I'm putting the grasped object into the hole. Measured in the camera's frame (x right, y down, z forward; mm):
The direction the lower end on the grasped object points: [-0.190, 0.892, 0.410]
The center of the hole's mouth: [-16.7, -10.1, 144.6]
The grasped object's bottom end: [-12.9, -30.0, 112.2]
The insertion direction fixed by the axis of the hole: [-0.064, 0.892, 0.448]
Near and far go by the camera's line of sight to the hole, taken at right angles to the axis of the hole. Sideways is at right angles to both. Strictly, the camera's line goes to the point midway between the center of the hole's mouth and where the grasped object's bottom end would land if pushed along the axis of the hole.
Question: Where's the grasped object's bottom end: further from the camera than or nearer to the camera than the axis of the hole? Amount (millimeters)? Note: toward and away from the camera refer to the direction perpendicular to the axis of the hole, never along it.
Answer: 20.1 mm nearer

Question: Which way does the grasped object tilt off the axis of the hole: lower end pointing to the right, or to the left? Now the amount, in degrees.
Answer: 7° left

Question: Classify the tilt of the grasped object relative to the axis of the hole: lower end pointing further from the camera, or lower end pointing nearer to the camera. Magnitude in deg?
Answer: 1° nearer
